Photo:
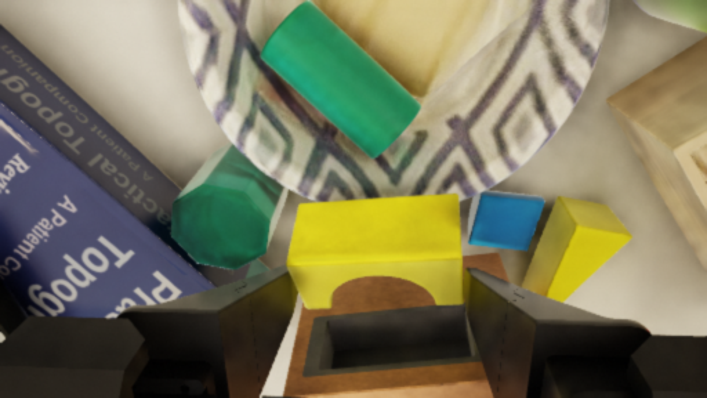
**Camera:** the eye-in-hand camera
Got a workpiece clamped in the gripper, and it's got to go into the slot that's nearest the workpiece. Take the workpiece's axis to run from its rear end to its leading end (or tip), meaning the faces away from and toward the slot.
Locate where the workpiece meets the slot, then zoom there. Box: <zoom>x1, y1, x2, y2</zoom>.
<zoom>230, 78, 550, 398</zoom>
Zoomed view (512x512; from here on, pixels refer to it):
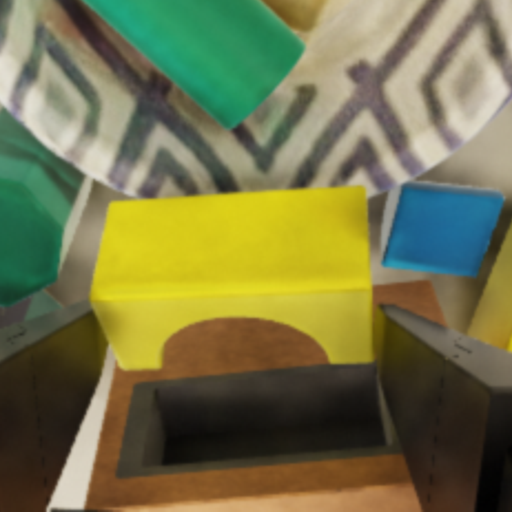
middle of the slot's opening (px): [264, 414]

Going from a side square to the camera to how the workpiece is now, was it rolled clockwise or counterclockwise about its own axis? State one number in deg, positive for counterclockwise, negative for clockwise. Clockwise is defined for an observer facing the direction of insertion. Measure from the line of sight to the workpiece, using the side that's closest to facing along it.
-13

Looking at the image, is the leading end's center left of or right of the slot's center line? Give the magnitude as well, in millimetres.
left, 0.2 mm

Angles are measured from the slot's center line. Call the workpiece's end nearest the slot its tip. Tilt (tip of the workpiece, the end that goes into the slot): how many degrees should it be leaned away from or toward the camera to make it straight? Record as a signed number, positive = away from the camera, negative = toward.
-21°

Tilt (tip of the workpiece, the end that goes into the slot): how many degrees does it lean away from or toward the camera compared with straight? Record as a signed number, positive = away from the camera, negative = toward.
21°

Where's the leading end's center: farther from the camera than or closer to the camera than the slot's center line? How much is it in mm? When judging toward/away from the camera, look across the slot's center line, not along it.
farther, 0.7 mm
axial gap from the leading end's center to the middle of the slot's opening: 30.4 mm
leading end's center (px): [247, 316]

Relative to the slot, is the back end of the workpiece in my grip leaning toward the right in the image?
No

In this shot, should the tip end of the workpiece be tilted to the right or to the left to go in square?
It should be tilted to the left.
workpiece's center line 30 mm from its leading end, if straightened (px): [229, 209]

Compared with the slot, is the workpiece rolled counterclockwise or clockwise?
clockwise

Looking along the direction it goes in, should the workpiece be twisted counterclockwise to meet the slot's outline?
Yes.
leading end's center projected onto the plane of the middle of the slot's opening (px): [263, 412]
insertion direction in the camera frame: [0.16, 0.89, 0.43]
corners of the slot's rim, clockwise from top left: [153, 387], [376, 365], [394, 445], [141, 467]
